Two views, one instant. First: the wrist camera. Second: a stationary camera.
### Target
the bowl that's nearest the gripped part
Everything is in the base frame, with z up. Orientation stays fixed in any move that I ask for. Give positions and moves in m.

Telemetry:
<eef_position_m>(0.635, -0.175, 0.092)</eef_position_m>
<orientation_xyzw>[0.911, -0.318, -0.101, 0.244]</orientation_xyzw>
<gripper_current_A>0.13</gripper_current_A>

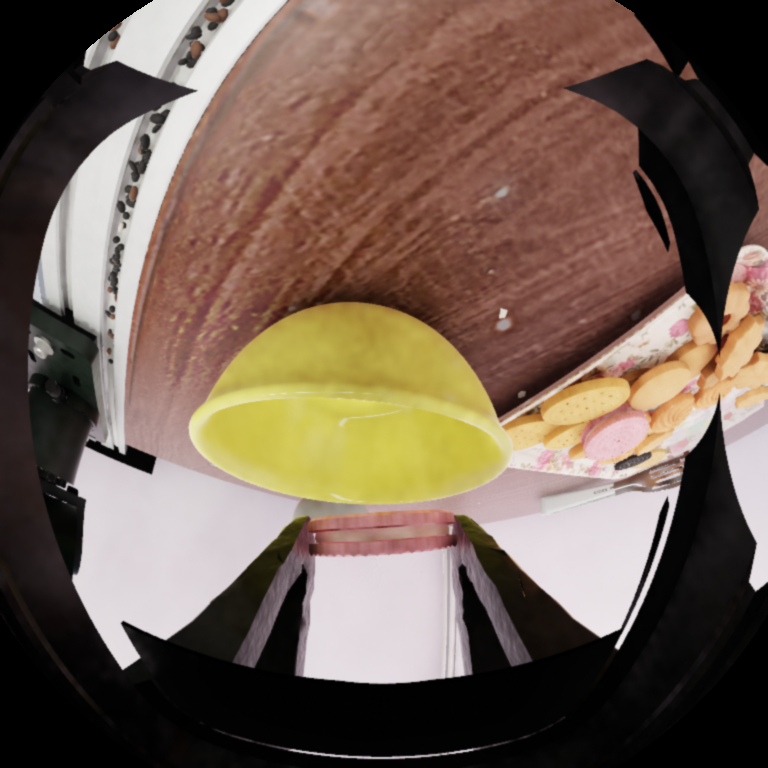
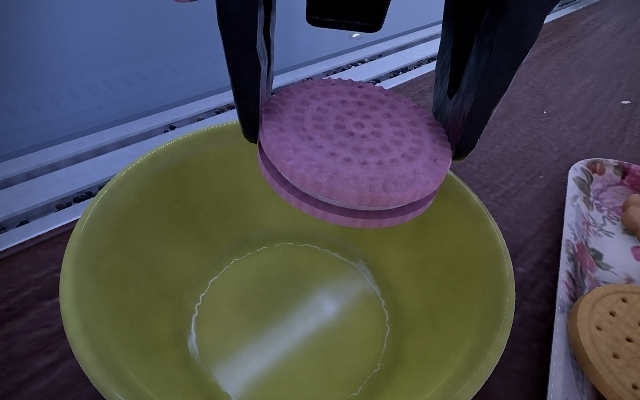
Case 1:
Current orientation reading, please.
[0.911, -0.318, -0.101, 0.244]
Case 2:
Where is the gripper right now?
(0.635, -0.175, 0.092)
